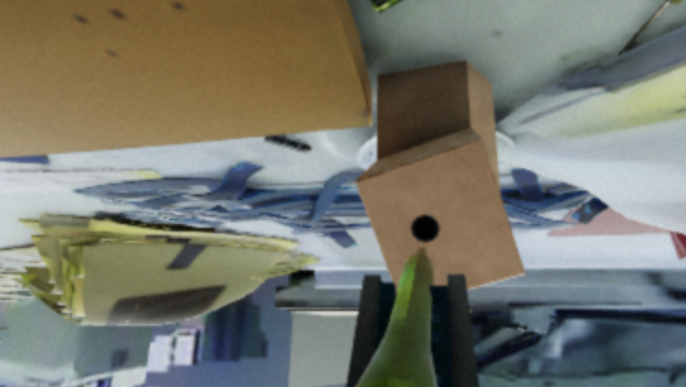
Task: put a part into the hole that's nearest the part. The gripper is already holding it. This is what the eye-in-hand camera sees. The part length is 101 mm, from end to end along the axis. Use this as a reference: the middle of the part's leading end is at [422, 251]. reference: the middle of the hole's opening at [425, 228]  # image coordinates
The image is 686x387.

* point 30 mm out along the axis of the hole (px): [422, 256]
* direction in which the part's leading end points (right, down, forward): [0.13, -0.05, 0.99]
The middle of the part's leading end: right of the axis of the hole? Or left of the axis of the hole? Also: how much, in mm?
left, 0.2 mm
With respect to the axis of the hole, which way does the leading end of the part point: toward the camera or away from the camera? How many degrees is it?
away, 10°
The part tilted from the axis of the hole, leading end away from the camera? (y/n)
yes
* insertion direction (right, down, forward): [0.13, -0.22, 0.97]
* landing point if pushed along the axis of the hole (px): [424, 228]
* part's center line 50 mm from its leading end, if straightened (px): [412, 331]
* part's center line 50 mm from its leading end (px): [415, 292]
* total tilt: 10°
